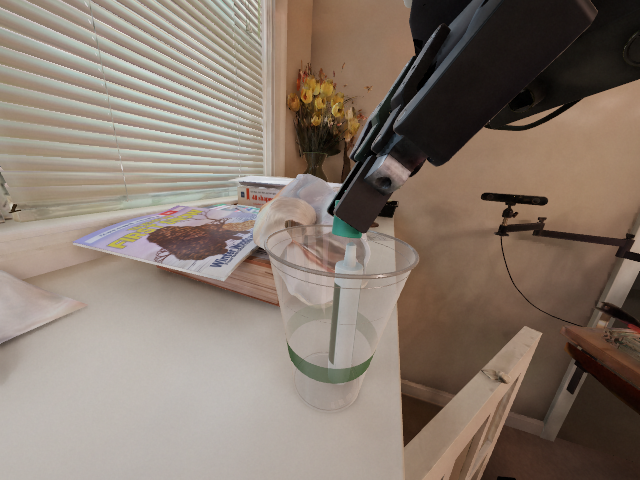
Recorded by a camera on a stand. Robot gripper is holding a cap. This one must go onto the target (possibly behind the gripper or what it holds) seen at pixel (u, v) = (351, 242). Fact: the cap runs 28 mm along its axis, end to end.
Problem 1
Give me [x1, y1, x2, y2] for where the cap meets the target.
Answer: [290, 180, 390, 280]
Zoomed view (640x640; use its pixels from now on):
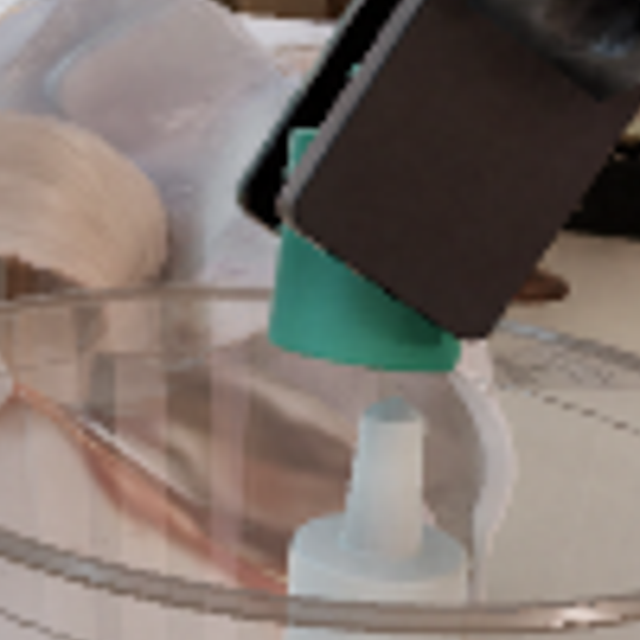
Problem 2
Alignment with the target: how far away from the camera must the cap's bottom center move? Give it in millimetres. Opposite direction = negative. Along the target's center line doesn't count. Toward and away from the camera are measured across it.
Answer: 2.3
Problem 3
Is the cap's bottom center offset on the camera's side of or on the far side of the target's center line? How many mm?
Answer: camera's side, 2.3 mm
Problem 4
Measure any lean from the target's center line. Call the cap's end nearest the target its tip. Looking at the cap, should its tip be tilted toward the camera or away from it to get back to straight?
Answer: away
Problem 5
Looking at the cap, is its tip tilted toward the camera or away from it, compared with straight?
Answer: toward
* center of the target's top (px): [395, 401]
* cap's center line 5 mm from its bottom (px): [368, 308]
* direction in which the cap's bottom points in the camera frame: [-0.14, 0.98, 0.13]
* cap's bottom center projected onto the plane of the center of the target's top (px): [355, 403]
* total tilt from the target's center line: 11°
